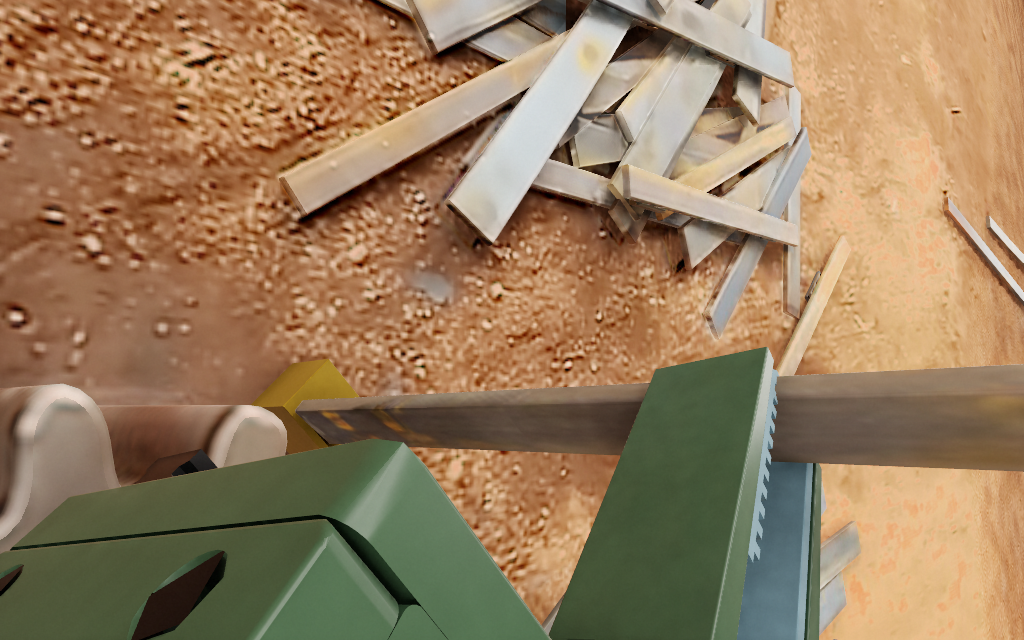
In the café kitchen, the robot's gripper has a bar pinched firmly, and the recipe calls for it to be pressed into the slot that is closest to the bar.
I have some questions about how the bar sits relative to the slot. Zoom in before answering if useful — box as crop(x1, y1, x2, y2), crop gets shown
crop(240, 290, 470, 520)
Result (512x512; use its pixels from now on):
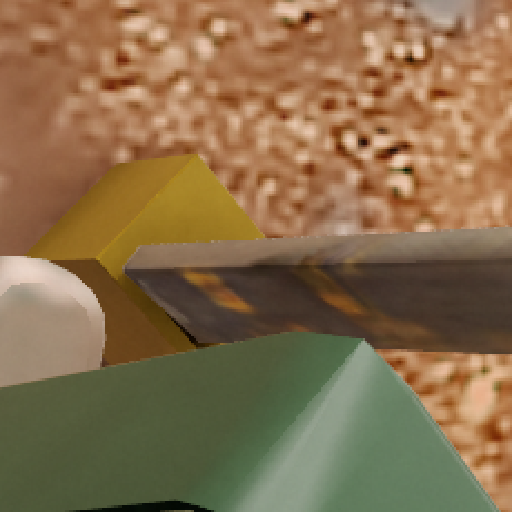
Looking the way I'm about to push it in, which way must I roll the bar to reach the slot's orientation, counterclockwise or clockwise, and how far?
Clockwise, 6°.
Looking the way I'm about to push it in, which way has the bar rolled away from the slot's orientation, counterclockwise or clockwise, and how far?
Counterclockwise, 6°.
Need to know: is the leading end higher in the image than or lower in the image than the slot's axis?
higher
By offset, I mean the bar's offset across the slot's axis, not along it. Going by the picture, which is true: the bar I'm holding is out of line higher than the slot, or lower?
higher
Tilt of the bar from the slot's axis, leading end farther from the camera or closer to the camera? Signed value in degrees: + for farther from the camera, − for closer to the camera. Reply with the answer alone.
1
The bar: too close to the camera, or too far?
Too close
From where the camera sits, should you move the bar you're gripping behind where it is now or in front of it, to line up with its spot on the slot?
Behind
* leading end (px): [172, 294]
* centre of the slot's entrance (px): [182, 303]
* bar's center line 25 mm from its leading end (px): [249, 293]
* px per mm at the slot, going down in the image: 5.7
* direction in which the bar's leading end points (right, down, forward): [-0.70, 0.11, 0.70]
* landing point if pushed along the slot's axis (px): [167, 294]
